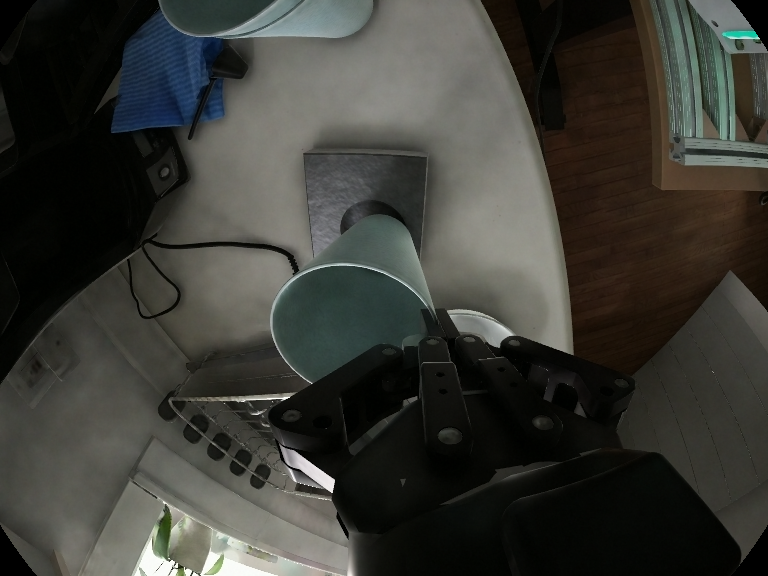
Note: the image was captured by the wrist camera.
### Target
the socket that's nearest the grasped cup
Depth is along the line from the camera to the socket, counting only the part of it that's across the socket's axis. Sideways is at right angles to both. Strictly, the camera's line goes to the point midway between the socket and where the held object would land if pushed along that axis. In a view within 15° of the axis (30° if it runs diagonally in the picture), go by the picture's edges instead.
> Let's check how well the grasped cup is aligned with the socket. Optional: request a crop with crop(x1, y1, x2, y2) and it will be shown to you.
crop(230, 130, 490, 390)
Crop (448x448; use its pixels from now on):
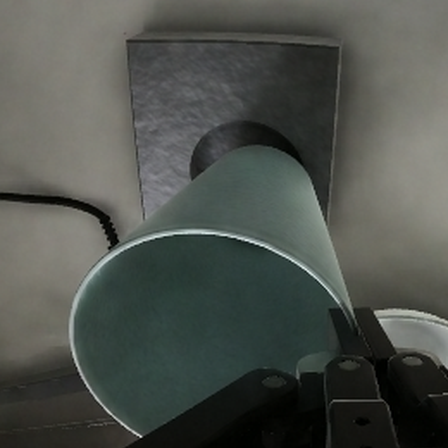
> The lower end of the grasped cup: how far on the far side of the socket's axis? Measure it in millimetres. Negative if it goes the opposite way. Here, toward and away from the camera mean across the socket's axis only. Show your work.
Leading end at (258,197), socket at (246,176)
Gap along the axis ≈ 5.0 mm
Pushed straight in, it lands at (260,193)
Its miss has a component of 8.7 px away from the camera
Scale that way ≈ 1.73 px/mm
Offset = 8.7 / 1.73 = 5.0 mm
Final answer: 5.0
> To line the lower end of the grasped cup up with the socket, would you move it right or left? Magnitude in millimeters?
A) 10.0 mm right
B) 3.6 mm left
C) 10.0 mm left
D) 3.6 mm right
C
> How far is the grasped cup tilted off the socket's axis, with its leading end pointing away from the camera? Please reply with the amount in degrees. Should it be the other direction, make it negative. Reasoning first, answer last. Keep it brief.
If it were straight, the grasped cup would be seen about 30° from end-on
It's seen about 23° from end-on
Its back end leans 30 - 23 = 7° toward the camera, so its leading end points away from the camera
Final answer: 7
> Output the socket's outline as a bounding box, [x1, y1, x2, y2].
[189, 120, 305, 227]
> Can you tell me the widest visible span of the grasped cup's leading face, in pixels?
110
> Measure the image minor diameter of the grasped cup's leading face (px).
101
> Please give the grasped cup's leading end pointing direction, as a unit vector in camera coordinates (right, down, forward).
[0.10, -0.50, 0.86]
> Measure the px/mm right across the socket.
2.0
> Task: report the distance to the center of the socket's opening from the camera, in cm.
27.1 cm
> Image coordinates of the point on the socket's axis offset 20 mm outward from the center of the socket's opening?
(237,194)
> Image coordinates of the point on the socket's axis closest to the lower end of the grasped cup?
(244,181)
